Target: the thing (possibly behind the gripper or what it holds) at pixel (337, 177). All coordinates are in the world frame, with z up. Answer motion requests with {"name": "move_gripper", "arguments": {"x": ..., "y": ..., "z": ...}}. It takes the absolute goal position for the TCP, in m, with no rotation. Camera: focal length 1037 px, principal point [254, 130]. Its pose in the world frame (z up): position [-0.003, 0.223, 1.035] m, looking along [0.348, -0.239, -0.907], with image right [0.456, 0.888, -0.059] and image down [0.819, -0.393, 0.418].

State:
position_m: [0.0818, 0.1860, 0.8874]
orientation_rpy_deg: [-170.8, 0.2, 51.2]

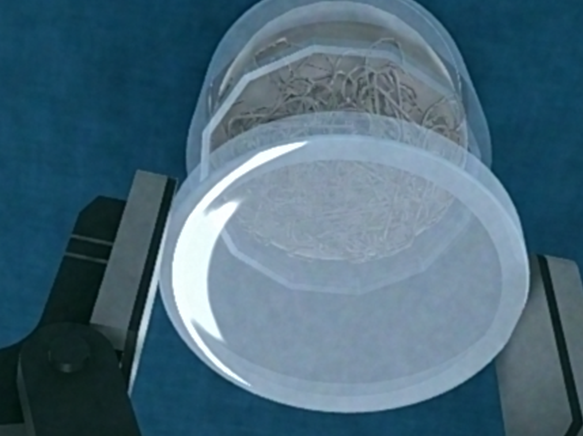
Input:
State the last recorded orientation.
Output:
[-170.8, 0.2, 51.2]

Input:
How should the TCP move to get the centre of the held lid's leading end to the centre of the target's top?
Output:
{"name": "move_gripper", "arguments": {"x": 0.0794, "y": 0.1870, "z": 0.8618}}

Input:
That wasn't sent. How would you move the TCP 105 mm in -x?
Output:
{"name": "move_gripper", "arguments": {"x": -0.0232, "y": 0.1860, "z": 0.8874}}
